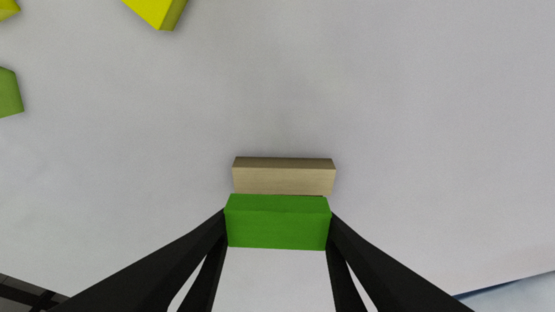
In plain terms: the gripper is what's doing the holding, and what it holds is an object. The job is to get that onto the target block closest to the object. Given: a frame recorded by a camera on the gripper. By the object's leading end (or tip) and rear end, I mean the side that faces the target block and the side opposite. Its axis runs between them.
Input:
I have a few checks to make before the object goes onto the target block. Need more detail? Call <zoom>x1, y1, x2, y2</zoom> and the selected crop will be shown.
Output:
<zoom>90, 70, 330, 310</zoom>
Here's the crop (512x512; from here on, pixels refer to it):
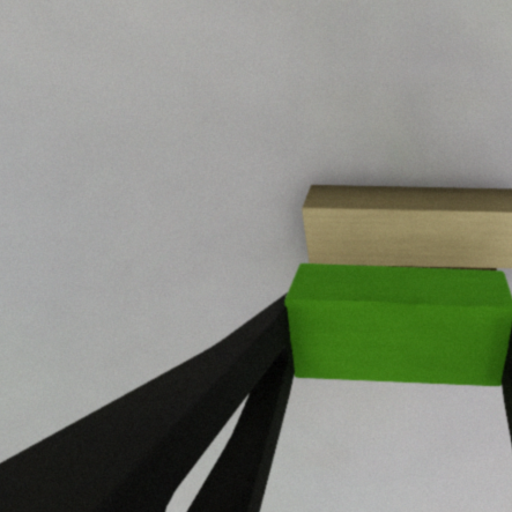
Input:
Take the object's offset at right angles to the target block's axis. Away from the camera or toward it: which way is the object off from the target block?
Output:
away
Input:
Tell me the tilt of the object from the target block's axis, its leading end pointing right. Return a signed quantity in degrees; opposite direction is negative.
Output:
1
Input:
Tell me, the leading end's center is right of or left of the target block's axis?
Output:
left
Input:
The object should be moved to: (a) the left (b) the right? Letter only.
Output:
b
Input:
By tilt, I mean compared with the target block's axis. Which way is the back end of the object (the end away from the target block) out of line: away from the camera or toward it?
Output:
Toward it
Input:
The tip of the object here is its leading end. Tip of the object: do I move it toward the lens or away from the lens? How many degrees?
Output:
Toward the lens, 6°
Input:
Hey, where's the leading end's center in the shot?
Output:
(400,305)
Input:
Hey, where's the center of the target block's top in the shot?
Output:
(412,239)
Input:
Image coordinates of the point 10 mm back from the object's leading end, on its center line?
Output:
(399,331)
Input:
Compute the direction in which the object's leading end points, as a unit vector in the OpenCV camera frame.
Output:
[0.03, -0.43, 0.90]
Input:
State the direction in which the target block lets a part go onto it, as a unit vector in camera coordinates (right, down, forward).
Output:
[0.02, -0.52, 0.85]
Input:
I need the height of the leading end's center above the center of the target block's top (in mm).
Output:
26 mm
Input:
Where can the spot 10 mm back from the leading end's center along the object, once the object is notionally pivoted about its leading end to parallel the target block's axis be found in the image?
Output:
(399,334)
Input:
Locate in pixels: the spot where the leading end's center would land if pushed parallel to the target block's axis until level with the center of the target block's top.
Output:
(401,246)
